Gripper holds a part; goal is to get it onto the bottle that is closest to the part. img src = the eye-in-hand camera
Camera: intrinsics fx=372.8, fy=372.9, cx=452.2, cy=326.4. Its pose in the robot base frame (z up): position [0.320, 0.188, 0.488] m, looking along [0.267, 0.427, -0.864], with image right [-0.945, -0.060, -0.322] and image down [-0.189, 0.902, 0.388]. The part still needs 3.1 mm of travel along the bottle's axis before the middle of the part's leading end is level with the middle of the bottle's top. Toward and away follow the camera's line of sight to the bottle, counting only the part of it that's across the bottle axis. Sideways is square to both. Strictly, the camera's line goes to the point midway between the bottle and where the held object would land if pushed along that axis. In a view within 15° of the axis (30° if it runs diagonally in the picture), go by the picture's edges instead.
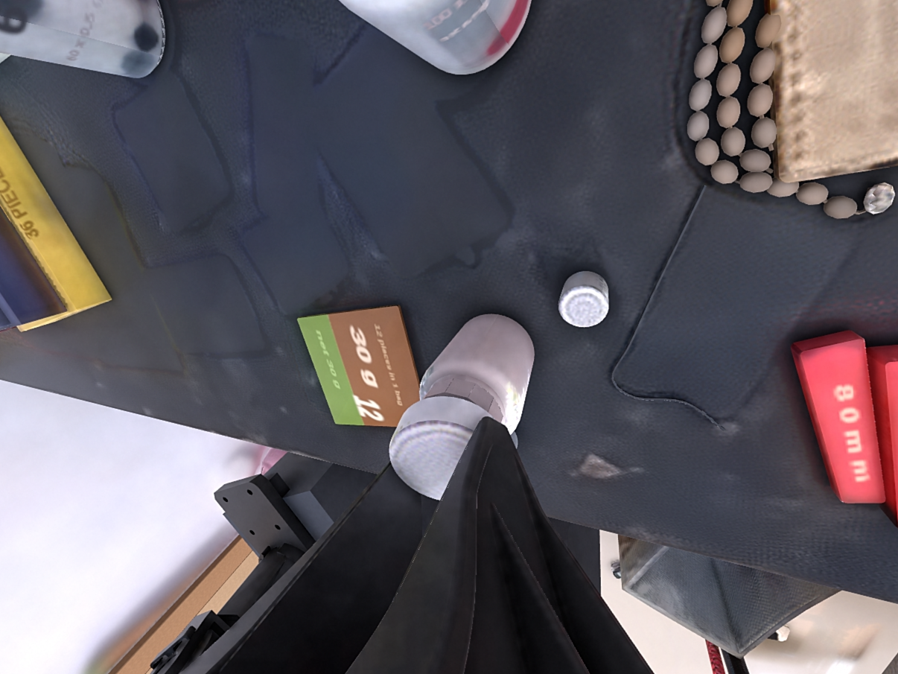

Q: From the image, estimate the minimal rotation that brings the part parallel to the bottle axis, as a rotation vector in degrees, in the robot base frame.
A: [3, 9, 0]
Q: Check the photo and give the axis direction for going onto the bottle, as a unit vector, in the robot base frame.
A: [0.00, 0.00, -1.00]
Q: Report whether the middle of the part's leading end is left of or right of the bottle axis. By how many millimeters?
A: 0.0 mm
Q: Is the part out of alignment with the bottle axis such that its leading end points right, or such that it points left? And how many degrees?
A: left, 9 degrees
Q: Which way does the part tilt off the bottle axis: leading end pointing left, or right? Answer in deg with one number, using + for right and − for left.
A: -9
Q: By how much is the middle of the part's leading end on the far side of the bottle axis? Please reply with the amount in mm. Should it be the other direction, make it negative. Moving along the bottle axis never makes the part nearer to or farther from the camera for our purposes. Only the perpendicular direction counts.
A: -0.3
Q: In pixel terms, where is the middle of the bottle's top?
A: (453, 430)
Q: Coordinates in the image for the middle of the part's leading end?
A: (451, 435)
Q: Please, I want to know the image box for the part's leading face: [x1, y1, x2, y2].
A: [400, 393, 504, 473]
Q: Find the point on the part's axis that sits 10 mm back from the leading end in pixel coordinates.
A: (445, 457)
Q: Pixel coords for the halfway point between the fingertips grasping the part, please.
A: (443, 444)
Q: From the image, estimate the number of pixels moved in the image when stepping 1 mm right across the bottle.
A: 2.8
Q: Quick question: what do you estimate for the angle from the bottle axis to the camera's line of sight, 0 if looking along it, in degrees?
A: 43 degrees
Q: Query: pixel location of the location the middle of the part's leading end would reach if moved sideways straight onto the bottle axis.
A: (451, 436)
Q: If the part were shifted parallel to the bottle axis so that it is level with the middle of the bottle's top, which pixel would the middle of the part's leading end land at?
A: (454, 430)
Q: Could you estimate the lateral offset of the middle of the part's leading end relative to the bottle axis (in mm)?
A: 0.3 mm
